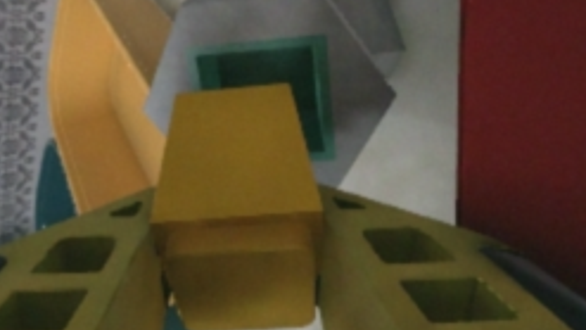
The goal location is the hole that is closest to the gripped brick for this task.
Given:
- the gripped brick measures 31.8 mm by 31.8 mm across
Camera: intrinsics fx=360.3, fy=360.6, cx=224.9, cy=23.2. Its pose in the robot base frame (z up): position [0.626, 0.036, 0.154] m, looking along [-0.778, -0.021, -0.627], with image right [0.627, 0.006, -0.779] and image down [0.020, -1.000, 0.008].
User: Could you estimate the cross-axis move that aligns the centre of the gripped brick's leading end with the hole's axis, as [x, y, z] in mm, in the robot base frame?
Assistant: [5.8, 4.9, -3.4]

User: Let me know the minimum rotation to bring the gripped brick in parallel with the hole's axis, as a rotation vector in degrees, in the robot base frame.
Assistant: [-9, -8, 5]

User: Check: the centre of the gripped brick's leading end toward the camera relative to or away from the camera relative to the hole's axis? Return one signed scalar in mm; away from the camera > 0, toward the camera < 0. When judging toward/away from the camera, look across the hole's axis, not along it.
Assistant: 6.1

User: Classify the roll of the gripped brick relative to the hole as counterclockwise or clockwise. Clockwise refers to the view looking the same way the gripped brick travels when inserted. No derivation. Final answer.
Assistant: clockwise

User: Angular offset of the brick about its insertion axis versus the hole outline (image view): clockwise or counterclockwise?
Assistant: clockwise

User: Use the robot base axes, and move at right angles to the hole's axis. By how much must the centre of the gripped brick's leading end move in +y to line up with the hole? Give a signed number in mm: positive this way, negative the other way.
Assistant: 4.9

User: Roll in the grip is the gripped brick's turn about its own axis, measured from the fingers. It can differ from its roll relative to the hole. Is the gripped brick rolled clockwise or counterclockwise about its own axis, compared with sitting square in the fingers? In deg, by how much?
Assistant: counterclockwise, 5.1°

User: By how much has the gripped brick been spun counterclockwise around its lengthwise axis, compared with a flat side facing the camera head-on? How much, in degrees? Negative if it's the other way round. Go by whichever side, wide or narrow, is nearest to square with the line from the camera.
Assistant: 3.9

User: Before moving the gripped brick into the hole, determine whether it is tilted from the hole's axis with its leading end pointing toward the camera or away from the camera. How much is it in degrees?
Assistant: toward, 8.1°

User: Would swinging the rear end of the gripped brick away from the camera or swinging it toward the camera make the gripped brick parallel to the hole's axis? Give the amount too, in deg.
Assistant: toward, 8.1°
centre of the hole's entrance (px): [261, 104]
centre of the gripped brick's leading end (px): [237, 131]
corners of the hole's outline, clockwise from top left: [195, 55], [315, 45], [325, 152], [213, 155]
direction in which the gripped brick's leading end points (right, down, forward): [0.00, -0.45, 0.89]
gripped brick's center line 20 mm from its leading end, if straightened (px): [227, 179]
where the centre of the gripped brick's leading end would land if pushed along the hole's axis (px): [240, 118]
